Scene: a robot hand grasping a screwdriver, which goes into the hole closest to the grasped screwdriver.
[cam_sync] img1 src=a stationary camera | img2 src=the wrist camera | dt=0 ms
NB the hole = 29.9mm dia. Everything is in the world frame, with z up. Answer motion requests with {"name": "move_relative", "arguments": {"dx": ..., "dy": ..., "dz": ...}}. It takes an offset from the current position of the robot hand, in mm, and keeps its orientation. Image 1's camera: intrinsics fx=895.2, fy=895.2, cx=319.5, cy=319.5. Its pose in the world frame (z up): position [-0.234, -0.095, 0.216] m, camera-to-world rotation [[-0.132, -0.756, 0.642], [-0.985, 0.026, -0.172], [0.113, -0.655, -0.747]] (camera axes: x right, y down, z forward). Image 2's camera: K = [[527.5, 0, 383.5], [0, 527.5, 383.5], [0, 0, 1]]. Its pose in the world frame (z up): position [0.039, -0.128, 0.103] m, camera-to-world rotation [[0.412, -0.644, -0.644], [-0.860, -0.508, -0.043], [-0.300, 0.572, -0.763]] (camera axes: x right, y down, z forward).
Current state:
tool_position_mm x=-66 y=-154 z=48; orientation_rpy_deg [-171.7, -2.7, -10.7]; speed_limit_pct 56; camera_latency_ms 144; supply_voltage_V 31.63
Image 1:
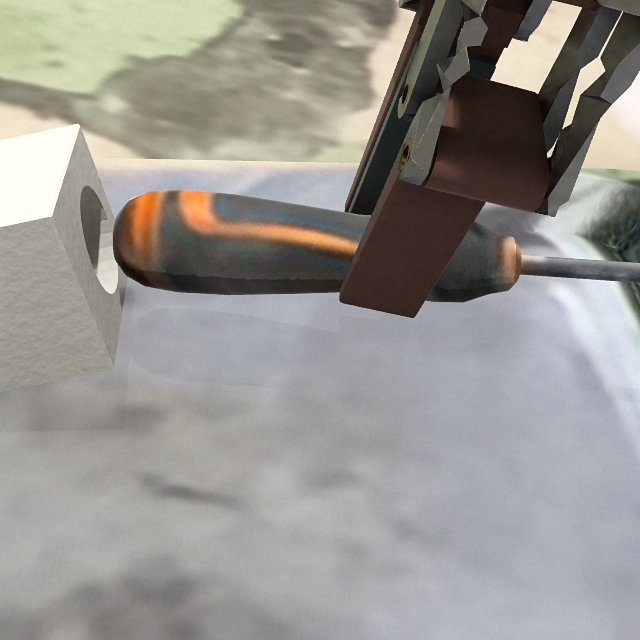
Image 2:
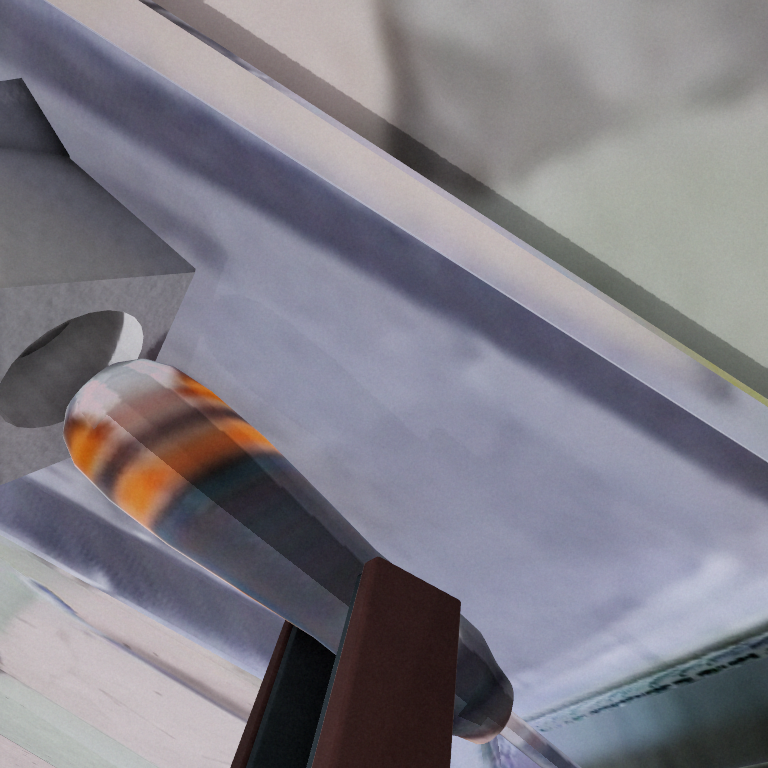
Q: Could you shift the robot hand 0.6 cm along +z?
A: {"name": "move_relative", "arguments": {"dx": 0, "dy": 0, "dz": 6}}
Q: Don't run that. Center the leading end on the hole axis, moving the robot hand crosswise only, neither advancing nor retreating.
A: {"name": "move_relative", "arguments": {"dx": 0, "dy": 0, "dz": 0}}
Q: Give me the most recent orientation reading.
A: [-171.7, -2.7, -10.7]
